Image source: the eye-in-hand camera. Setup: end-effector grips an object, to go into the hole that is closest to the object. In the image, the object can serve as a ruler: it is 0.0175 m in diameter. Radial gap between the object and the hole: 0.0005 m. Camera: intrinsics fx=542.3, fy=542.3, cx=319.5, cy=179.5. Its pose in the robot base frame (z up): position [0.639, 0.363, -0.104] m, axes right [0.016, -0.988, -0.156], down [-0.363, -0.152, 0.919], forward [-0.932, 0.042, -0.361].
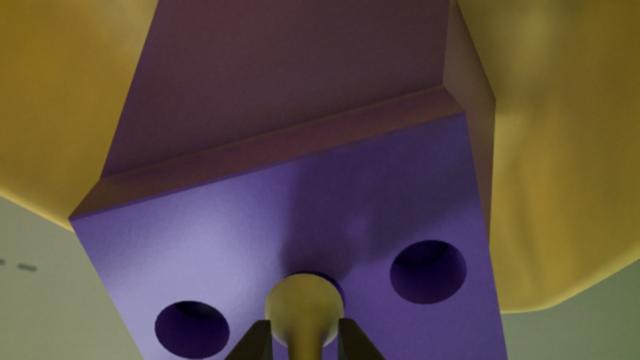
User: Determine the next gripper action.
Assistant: Swing the object's back end 3° away from the viewer, pivoting on its leading end. Move the object 0.9 mm to the right and 5.6 mm away from the viewer. Then guide it straight in.
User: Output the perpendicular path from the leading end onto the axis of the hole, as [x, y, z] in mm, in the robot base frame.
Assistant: [-4.1, -1.6, 3.7]
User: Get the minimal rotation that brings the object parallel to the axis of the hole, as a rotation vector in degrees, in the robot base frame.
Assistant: [0, -3, -1]
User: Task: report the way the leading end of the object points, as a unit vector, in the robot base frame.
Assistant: [-0.73, 0.12, -0.68]
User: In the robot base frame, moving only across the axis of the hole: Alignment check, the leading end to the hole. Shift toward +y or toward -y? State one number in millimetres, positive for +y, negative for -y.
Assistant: -1.6
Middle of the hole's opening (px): [308, 302]
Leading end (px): [304, 306]
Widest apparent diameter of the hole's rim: 76 px
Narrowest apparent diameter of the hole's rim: 61 px
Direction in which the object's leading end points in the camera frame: [-0.02, -0.38, 0.93]
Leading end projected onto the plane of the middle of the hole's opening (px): [304, 283]
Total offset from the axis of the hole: 5.7 mm
